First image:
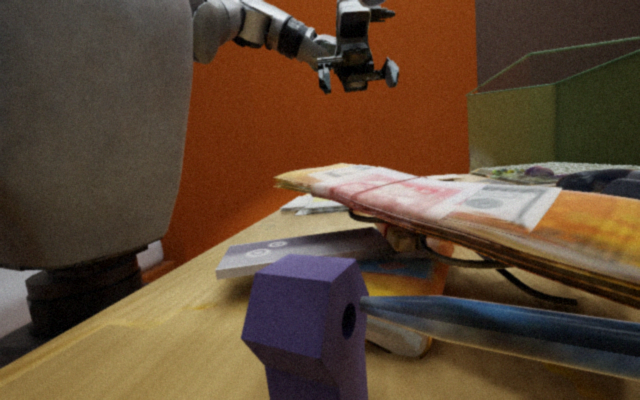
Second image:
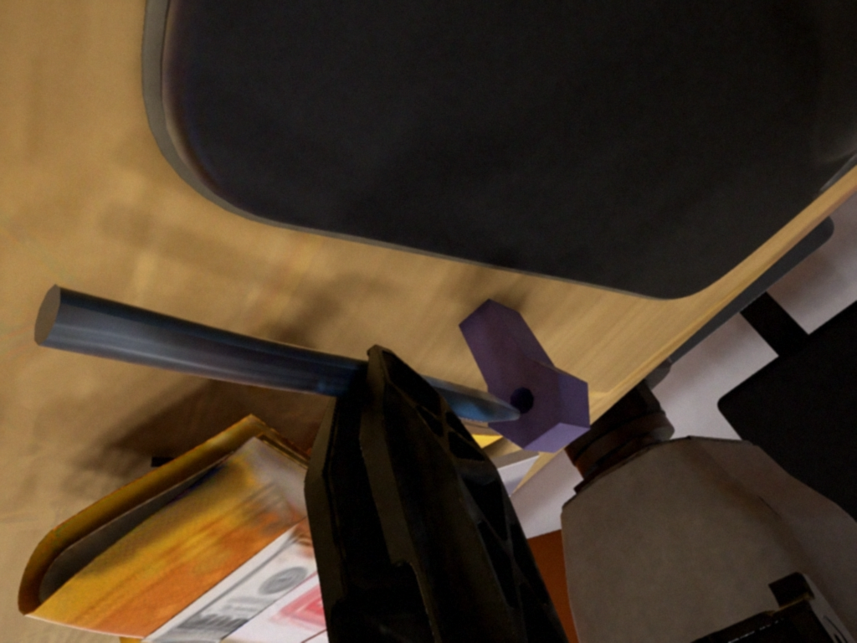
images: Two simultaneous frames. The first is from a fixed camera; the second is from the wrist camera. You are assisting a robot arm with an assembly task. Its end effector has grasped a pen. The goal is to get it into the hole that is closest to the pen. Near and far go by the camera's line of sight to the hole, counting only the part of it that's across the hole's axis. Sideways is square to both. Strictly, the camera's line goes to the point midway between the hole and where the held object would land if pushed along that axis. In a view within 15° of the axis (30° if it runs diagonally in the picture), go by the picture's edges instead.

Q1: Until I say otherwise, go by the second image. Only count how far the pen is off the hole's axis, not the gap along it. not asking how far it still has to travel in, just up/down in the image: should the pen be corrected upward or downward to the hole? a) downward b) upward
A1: b
